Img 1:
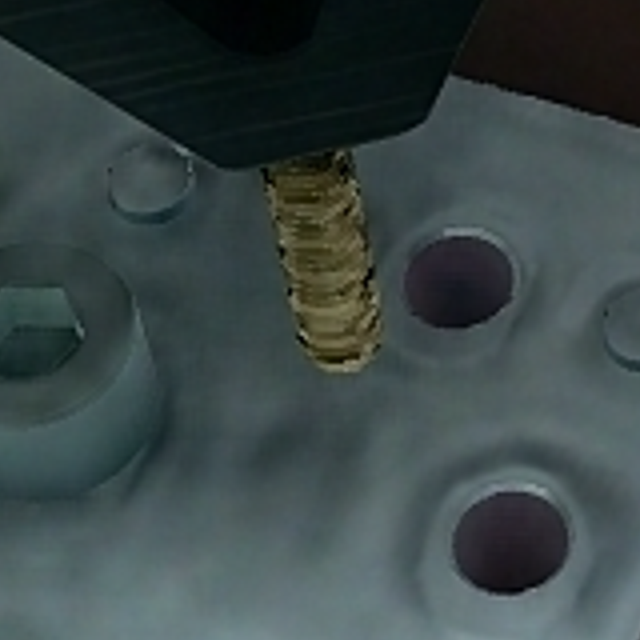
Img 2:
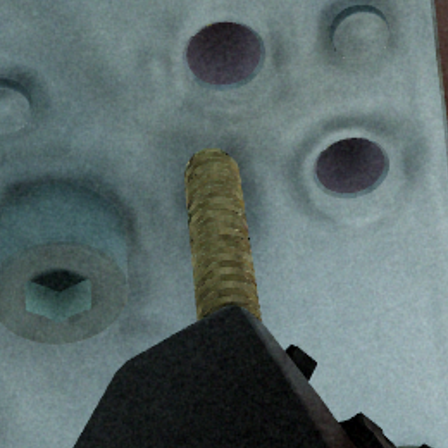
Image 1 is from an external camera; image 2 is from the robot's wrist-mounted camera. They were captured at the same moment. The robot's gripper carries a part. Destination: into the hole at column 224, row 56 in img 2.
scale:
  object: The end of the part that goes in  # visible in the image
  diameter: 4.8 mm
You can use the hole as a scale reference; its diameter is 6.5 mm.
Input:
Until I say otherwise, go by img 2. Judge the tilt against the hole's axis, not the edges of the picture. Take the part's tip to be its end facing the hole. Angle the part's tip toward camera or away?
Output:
toward
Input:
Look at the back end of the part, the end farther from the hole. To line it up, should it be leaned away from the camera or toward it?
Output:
Away
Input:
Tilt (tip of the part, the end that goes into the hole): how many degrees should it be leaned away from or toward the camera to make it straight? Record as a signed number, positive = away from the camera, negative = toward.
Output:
-2°
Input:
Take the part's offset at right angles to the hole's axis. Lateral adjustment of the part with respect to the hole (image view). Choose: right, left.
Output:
Right
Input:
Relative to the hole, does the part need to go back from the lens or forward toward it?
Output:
Forward toward the lens, 8.7 mm.
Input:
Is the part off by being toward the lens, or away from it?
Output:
Away from the lens, 8.7 mm.
